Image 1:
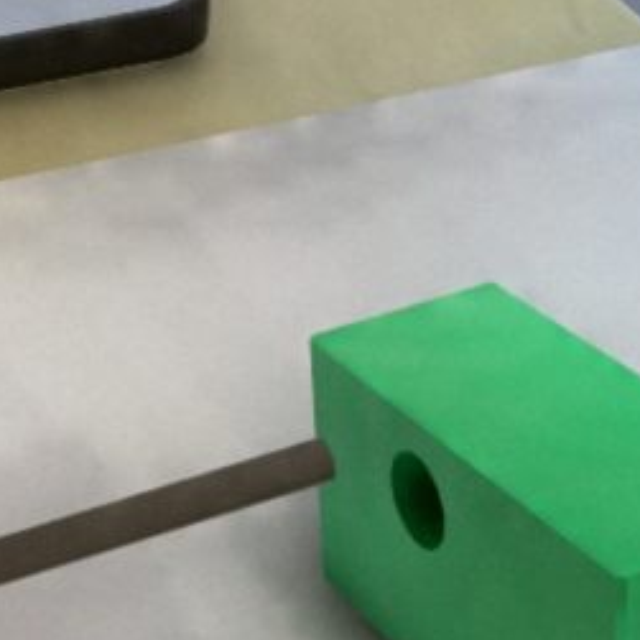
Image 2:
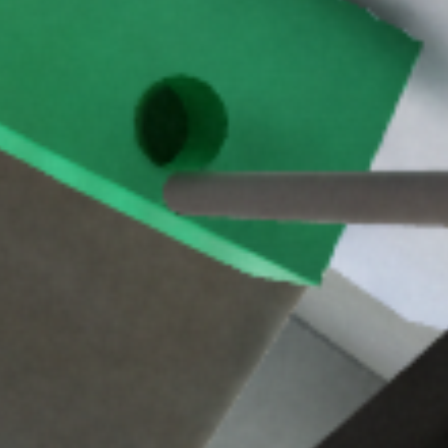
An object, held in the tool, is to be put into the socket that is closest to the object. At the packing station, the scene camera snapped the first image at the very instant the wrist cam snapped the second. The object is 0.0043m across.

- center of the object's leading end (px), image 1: (325, 459)
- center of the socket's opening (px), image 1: (417, 500)
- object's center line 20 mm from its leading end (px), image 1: (128, 521)
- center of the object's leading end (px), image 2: (183, 192)
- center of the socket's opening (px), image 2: (181, 123)
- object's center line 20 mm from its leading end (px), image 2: (277, 195)
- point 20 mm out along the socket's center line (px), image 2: (249, 121)
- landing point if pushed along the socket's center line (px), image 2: (154, 189)
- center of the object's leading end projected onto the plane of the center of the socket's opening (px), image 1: (413, 431)
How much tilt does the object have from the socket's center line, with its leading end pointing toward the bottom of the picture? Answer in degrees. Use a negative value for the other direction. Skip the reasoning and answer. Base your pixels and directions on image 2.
1
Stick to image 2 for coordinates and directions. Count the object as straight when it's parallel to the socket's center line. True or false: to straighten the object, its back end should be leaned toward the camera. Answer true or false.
true
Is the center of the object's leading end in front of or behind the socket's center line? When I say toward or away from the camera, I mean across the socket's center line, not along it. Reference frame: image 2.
in front
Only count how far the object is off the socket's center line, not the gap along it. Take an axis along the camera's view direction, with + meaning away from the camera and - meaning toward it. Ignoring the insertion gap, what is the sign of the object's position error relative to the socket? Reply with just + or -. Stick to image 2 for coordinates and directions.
-
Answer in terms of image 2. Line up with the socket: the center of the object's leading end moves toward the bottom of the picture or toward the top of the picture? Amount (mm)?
7.0 mm up
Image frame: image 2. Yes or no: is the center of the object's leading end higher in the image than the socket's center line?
no
